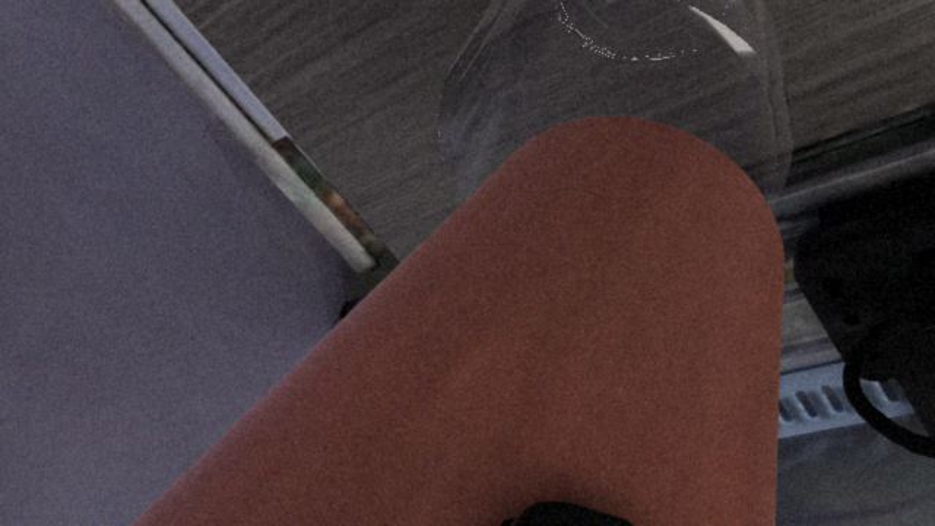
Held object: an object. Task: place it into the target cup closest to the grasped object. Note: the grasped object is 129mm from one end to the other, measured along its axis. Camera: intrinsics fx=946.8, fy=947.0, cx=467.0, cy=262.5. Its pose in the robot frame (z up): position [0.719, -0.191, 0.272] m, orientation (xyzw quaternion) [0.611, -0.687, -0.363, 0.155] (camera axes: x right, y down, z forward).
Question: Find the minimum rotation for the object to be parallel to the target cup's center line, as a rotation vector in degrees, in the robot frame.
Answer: [8, -8, 0]
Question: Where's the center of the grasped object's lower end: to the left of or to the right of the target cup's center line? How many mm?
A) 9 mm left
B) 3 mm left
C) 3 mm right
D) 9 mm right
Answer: D
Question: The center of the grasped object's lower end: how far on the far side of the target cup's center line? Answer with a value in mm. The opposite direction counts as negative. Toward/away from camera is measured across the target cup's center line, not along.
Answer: -6
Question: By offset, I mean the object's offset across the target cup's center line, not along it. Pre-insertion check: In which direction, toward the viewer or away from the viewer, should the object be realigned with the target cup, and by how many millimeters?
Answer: Away from the viewer, 6 mm
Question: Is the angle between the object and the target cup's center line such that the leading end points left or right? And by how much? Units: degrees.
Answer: 9 degrees right
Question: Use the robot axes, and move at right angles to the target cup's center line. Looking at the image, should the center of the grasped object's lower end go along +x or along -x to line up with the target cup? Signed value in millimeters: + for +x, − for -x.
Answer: -4
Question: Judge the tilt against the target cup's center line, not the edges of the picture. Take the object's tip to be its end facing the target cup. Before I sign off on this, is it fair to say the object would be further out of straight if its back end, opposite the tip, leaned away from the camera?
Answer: No
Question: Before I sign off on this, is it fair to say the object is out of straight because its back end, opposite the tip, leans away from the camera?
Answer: No
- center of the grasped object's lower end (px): (630, 243)
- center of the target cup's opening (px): (607, 149)
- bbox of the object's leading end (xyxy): [494, 112, 783, 354]
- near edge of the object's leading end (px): (659, 117)
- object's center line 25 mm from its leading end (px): (596, 319)
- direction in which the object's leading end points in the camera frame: [0.38, -0.58, 0.72]
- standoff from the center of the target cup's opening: 38 mm
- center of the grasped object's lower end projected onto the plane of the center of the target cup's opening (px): (648, 134)
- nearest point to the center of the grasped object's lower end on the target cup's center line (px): (584, 257)
